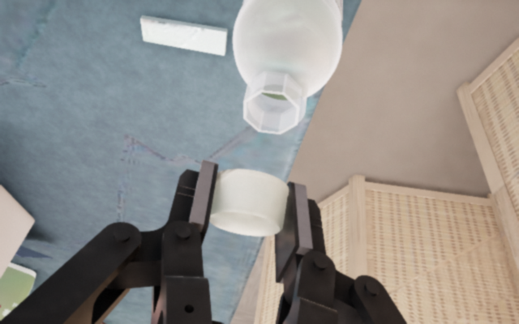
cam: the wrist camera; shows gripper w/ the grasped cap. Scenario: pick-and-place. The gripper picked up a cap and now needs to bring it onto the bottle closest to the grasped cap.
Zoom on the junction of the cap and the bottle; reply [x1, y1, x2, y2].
[170, 50, 360, 240]
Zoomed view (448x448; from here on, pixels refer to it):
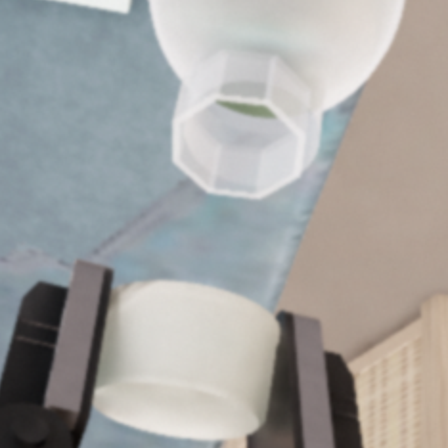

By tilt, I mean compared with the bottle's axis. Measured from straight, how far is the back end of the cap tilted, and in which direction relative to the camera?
17°, away from the camera

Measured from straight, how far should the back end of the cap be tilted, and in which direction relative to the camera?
17°, toward the camera

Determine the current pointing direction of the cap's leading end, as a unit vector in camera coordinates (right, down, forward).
[0.15, -0.89, 0.42]

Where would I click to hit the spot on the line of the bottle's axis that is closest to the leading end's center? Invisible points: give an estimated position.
(216, 273)

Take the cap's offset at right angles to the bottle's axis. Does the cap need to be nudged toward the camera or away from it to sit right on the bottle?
Toward it

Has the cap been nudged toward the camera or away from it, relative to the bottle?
Away from it

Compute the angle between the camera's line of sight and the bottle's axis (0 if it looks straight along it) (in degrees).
41 degrees

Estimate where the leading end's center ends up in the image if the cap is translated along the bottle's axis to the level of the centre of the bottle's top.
(212, 196)

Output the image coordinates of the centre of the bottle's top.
(238, 148)

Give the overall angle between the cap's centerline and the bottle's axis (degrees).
17 degrees

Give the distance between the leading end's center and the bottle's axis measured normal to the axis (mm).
13.6 mm
